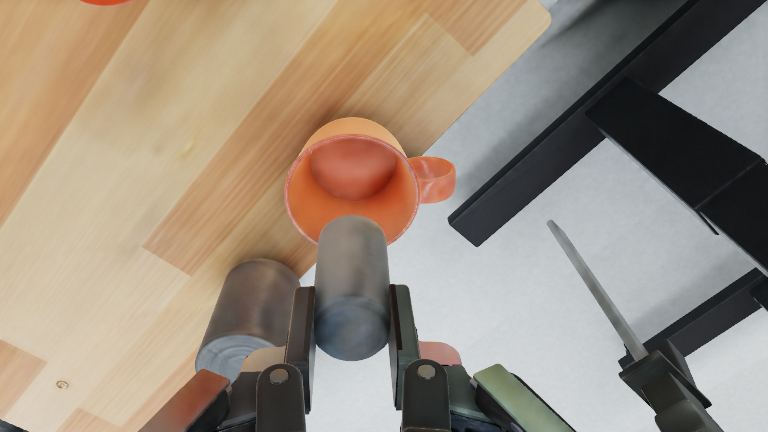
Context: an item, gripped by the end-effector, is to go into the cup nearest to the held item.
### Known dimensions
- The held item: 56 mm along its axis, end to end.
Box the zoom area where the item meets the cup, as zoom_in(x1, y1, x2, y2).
zoom_in(210, 60, 580, 430)
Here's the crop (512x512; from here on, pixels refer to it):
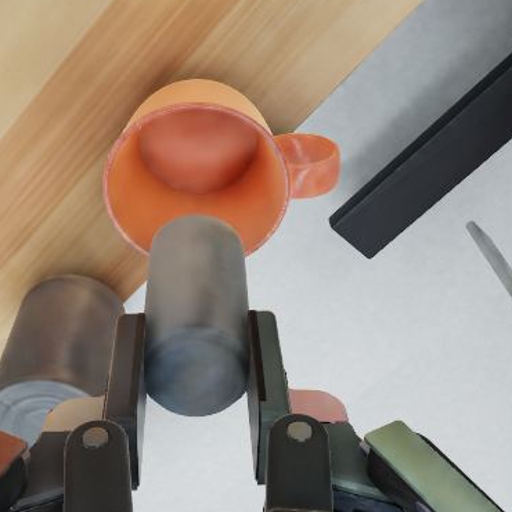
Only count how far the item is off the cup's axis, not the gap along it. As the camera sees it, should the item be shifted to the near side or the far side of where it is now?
the near side
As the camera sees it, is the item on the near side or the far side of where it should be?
the far side
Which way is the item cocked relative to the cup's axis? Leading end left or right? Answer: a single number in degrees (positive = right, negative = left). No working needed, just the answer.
0
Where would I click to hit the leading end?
(197, 253)
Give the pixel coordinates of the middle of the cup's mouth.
(197, 191)
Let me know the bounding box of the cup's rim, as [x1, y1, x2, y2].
[109, 109, 284, 264]
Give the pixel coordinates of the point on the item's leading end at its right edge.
(244, 254)
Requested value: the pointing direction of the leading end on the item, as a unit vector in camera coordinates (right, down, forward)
[-0.05, -0.51, 0.86]
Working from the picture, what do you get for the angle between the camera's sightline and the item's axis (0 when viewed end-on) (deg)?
33
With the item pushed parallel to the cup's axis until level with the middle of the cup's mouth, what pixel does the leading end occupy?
(197, 226)
